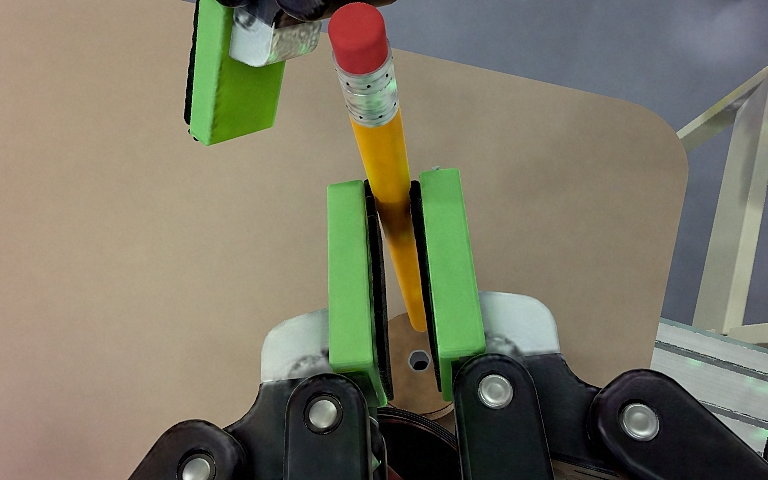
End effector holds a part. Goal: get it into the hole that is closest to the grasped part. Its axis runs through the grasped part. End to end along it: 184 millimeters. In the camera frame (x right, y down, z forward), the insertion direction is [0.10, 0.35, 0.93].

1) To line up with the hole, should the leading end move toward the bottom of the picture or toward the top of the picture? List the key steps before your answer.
Leading end at [422, 331], hole at [419, 360]
Gap along the axis ≈ 8.7 mm
Pushed straight in, it lands at [423, 335]
Its miss has a component of 25.1 px toward the top of the picture
Scale that way ≈ 2.38 px/mm
Offset = 25.1 / 2.38 = 10.5 mm
Answer: Down

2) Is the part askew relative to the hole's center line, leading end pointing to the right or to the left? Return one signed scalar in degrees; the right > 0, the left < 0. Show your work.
Leading end at [422, 331]
50 mm back along its center line: [416, 302]
If it were straight, that would be at [417, 301]
The difference has a component of 1.2 px to the left
At about 3.04 px/mm, that's 1.2 / 3.04 = 0.4 mm
Its back end leans asin(0.4 / 50) = 0° that way
Answer: 0

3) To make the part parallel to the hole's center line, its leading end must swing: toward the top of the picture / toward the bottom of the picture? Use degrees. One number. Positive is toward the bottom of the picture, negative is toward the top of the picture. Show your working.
Leading end at [422, 331]
50 mm back along its center line: [416, 302]
If it were straight, that would be at [417, 301]
The difference has a component of 1.1 px toward the bottom of the picture
At about 2.96 px/mm, that's 1.1 / 2.96 = 0.4 mm
Its back end leans asin(0.4 / 50) = 0° that way
Answer: 0
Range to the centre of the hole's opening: 24.9 cm
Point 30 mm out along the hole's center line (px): [415, 348]
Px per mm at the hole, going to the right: 2.4
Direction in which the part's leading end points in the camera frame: [0.10, 0.34, 0.93]
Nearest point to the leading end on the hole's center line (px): [418, 357]
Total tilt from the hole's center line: 1 deg
